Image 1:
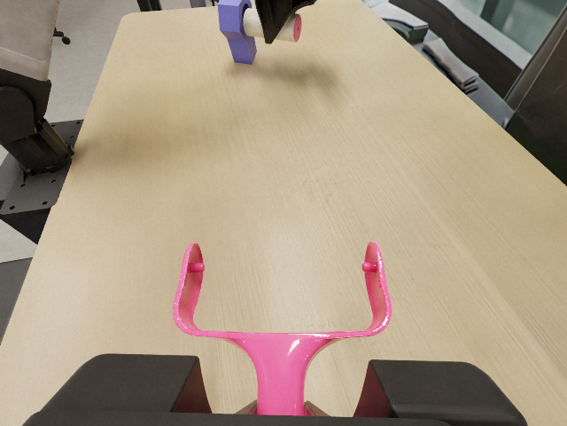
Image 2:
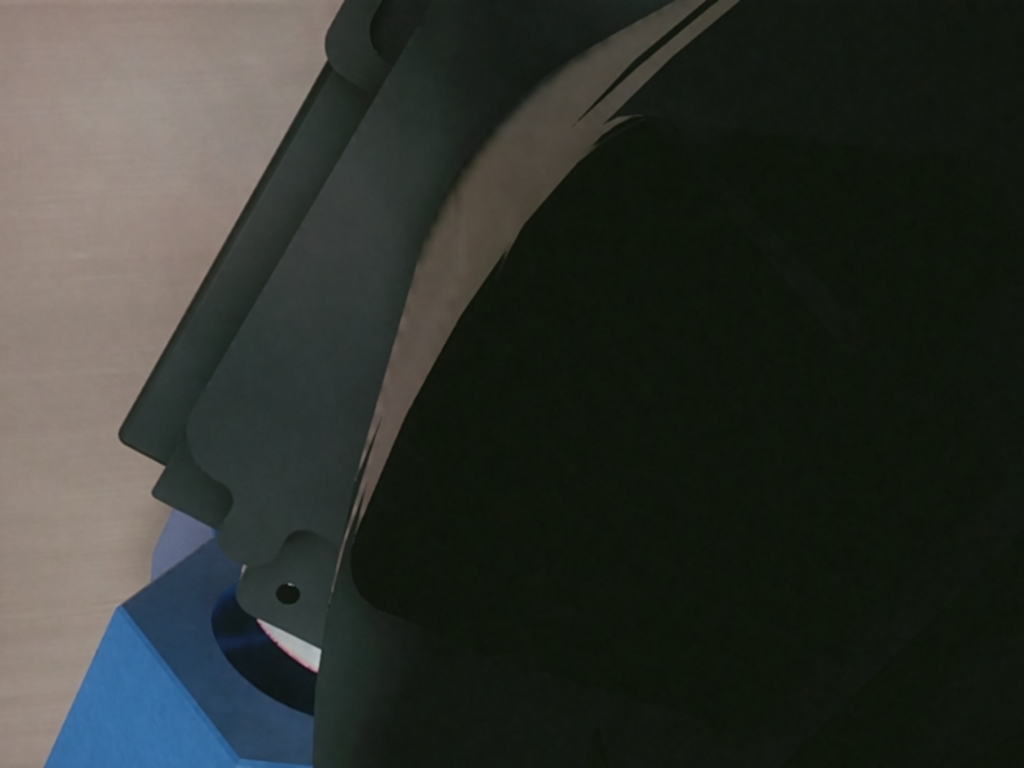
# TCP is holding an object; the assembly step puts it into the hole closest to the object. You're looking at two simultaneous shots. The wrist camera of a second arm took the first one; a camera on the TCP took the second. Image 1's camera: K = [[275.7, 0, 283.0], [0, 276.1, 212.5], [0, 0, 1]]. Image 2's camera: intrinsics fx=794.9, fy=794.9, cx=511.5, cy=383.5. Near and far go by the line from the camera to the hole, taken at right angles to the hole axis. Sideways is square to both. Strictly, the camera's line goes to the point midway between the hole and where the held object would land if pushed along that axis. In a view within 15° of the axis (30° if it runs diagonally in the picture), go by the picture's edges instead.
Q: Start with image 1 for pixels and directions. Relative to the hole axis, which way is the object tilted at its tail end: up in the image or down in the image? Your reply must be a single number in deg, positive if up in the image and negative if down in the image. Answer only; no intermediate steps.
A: -1

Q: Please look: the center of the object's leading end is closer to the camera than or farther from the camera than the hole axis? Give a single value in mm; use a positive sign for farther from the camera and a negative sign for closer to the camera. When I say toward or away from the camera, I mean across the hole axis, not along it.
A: 1.2

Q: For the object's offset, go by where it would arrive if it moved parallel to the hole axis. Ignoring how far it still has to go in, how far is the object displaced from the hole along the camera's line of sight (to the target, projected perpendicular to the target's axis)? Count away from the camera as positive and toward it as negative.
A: +1.2 mm

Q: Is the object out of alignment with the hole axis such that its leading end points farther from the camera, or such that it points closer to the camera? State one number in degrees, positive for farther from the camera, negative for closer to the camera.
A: 6

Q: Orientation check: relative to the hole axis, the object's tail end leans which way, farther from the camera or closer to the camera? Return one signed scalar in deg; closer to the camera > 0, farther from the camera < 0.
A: 6
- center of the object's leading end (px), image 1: (247, 22)
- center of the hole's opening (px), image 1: (246, 17)
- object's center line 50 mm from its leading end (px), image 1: (272, 25)
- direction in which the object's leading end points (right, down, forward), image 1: [-0.93, -0.27, 0.23]
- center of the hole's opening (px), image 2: (320, 642)
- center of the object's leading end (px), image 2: (334, 616)
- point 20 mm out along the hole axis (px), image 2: (362, 559)
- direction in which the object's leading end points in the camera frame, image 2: [-0.55, 0.82, 0.17]
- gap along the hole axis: 2.6 mm
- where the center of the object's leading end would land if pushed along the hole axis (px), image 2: (328, 626)
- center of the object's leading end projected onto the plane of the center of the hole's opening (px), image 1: (246, 22)

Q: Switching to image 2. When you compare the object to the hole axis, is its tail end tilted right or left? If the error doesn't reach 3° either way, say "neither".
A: right

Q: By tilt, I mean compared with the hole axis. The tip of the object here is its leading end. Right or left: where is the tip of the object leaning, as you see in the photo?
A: left
